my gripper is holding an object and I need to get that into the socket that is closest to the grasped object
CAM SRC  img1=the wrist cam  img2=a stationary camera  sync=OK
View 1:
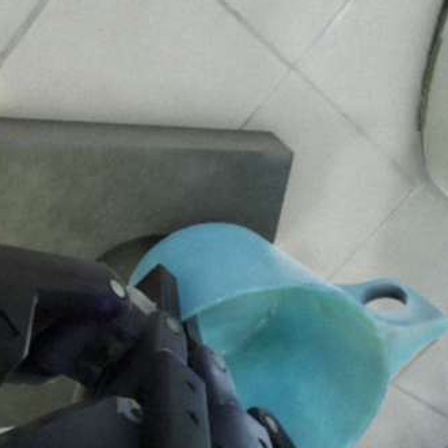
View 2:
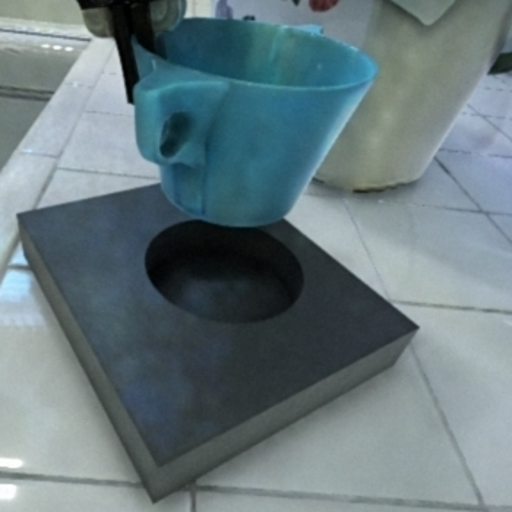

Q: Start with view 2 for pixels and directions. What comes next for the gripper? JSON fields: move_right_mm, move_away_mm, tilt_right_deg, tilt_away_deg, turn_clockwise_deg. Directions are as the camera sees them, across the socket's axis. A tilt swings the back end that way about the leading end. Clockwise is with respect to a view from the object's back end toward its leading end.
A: {"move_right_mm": 5.6, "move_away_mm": -29.2, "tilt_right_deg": 0, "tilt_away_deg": 0, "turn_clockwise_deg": 0}
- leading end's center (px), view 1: (203, 288)
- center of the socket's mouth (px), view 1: (153, 304)
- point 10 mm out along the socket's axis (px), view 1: (156, 317)
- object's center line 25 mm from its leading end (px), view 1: (220, 327)
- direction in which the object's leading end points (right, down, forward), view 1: [-0.26, -0.42, 0.87]
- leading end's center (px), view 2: (227, 190)
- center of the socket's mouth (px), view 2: (224, 264)
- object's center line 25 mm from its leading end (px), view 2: (236, 142)
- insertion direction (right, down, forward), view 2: [-0.10, 0.73, 0.67]
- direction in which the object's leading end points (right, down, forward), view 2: [-0.10, 0.74, 0.67]
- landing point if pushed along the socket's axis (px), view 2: (220, 228)
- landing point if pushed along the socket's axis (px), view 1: (191, 258)
